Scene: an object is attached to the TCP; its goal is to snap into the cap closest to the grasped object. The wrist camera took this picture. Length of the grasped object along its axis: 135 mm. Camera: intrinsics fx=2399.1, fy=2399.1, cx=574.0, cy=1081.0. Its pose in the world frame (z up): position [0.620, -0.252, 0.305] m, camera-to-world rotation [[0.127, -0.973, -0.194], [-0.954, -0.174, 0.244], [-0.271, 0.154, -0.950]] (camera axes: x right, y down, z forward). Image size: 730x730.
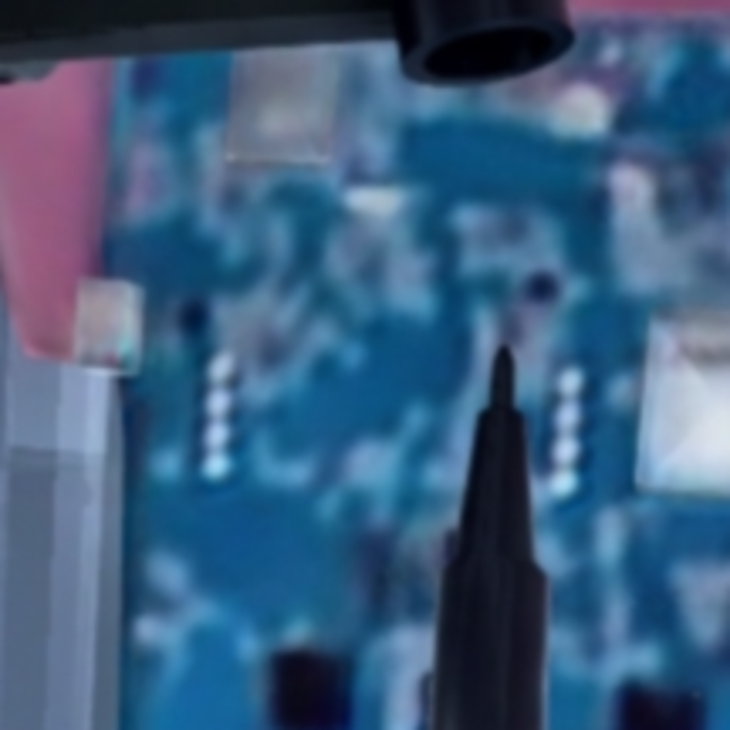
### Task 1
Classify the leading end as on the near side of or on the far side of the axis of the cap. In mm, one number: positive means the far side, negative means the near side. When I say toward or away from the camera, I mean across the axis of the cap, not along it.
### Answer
8.7
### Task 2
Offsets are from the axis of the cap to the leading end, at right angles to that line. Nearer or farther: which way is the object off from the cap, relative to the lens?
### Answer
Farther
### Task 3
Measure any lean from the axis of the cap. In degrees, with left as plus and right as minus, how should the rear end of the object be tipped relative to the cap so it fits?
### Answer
-12°
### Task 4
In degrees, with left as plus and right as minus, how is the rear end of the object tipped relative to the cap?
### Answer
+12°
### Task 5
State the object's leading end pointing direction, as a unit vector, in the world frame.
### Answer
[0.98, 0.12, -0.15]
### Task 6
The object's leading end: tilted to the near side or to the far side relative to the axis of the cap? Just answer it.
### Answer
Far side
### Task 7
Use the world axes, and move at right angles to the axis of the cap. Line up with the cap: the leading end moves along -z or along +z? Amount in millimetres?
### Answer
+z, 7.8 mm
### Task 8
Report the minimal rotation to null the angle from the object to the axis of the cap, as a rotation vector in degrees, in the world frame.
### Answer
[2, -6, 11]
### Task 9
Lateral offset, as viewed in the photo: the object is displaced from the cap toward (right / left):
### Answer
Left
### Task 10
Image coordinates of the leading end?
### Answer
[504, 346]
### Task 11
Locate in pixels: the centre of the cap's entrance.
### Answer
[487, 52]
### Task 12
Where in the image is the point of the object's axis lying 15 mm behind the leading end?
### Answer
[493, 575]
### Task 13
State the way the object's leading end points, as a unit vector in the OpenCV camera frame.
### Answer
[0.05, -1.00, -0.02]
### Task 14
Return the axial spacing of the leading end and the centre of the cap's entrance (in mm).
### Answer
15.7 mm
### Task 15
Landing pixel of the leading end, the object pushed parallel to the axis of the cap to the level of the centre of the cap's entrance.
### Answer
[464, 103]
